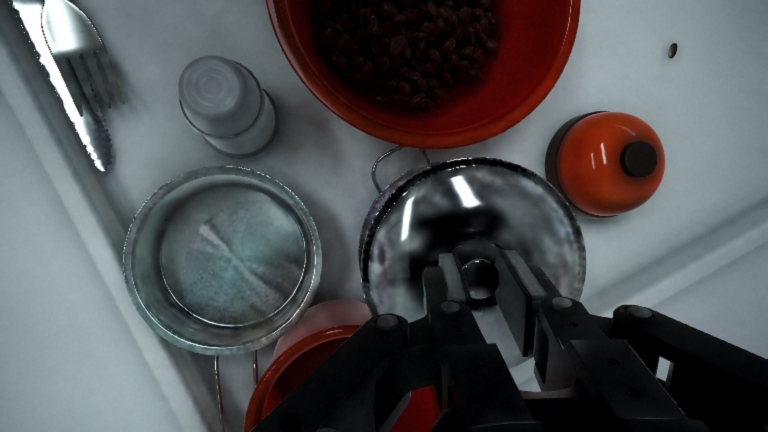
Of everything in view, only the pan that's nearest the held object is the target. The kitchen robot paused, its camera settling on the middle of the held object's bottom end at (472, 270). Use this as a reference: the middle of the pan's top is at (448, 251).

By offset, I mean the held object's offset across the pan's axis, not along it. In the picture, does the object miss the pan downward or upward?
It misses downward in the picture.

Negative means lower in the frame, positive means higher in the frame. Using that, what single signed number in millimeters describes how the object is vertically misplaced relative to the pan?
-4 mm

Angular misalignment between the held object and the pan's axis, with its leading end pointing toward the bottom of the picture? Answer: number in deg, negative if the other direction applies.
-10

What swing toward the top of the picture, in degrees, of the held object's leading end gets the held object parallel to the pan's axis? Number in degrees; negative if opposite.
-10

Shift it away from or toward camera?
Away

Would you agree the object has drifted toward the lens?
Yes

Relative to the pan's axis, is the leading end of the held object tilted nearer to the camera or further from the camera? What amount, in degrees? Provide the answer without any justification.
further, 6°

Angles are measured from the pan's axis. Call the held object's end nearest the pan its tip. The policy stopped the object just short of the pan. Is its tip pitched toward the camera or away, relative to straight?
Its tip is pitched away from the camera.
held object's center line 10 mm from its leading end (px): (478, 277)
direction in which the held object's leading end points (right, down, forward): [0.00, -0.15, 0.99]
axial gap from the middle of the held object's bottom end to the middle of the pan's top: 62 mm
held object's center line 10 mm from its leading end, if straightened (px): (482, 273)
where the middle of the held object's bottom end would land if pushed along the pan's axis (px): (431, 253)
